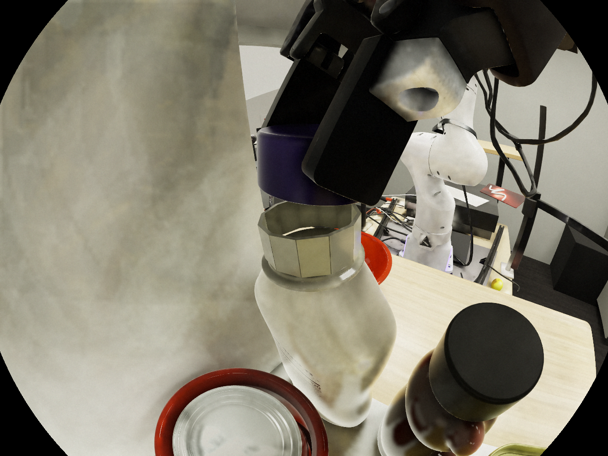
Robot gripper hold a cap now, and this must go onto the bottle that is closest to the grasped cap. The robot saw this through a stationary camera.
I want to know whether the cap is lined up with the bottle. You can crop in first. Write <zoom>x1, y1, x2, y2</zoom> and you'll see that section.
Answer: <zoom>210, 90, 400, 280</zoom>
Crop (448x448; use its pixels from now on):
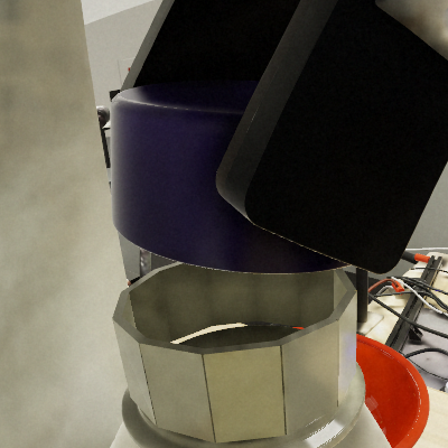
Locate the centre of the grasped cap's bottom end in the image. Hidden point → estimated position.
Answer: (255, 213)
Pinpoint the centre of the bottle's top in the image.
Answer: (233, 290)
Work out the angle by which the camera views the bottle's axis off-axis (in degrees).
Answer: 66°
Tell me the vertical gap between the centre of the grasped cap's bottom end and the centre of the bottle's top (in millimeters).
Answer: 11 mm
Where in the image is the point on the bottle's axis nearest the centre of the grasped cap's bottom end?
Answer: (225, 222)
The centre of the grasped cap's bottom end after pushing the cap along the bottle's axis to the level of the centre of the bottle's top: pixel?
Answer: (261, 279)
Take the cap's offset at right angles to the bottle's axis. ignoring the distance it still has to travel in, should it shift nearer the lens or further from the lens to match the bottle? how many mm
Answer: nearer the lens, 3 mm
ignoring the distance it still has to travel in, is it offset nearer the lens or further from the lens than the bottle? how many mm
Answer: further from the lens, 3 mm
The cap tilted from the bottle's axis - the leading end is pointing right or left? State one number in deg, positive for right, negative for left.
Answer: -8
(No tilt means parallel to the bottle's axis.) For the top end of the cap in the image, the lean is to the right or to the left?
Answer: right
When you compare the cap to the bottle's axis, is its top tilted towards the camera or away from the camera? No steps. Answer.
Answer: towards
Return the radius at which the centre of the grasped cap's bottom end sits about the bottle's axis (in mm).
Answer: 5 mm
